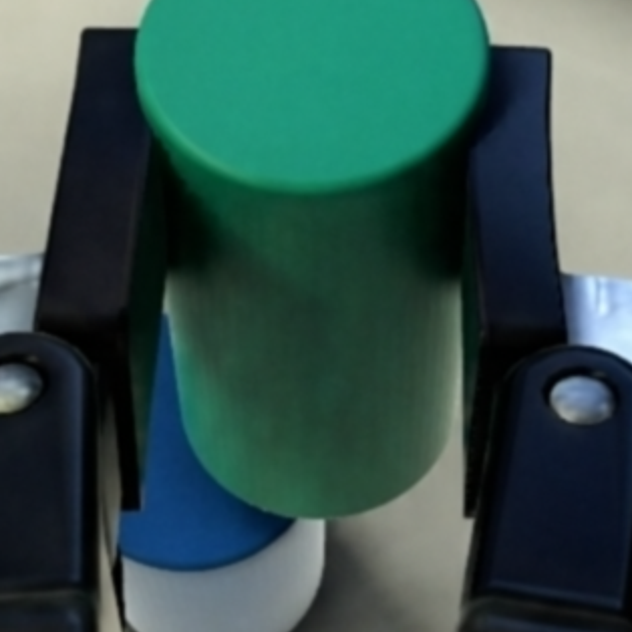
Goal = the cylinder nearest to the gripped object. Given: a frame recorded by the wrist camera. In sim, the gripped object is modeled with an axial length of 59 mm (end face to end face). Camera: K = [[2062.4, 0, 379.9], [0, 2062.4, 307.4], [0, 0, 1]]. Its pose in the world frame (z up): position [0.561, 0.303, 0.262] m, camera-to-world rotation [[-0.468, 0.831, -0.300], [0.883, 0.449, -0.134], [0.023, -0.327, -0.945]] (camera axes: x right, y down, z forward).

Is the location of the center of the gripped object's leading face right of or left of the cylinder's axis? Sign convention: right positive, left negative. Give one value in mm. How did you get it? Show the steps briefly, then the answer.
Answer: Lower end at (319, 398), cylinder at (189, 436)
Gap along the axis ≈ 5.9 mm
Pushed straight on, it lands at (319, 414)
Its miss has a component of 131.7 px right
Scale that way ≈ 9.21 px/mm
Offset = 131.7 / 9.21 = 14.3 mm
=> 14.3
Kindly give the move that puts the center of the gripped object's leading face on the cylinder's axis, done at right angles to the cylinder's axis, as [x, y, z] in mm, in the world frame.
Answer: [8.9, -11.2, 0.0]
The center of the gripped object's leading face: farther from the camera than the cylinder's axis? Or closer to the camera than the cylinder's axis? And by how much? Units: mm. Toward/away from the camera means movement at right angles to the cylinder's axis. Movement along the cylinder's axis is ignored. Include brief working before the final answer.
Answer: Lower end at (319, 398), cylinder at (189, 436)
Gap along the axis ≈ 5.9 mm
Pushed straight on, it lands at (319, 414)
Its miss has a component of 5.1 px farther from the camera
Scale that way ≈ 8.84 px/mm
Offset = 5.1 / 8.84 = 0.6 mm
=> farther, 0.6 mm
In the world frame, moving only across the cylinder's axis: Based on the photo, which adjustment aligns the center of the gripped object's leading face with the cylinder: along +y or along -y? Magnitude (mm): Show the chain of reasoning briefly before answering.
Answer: Move right ≈ -14.3 mm, along [-0.59, 0.81, 0.00]
Move farther from the camera ≈ -0.6 mm, along [-0.81, -0.59, 0.00]
y: -14.3 × 0.81 + -0.6 × -0.59 = -11.2 mm
=> -y, 11.2 mm
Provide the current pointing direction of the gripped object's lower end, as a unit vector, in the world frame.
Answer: [0.19, 0.11, -0.97]
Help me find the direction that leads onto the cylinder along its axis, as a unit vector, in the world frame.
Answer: [0.00, 0.00, -1.00]
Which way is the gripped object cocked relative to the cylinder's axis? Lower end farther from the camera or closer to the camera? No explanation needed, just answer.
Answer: closer
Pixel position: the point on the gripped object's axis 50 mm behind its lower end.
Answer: (313, 111)
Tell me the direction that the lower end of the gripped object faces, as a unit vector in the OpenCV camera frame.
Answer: [-0.01, 0.53, 0.85]
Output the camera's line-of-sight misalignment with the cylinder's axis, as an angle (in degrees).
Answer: 16°
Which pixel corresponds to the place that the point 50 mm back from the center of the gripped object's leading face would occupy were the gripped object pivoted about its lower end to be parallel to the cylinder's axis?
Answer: (316, 227)
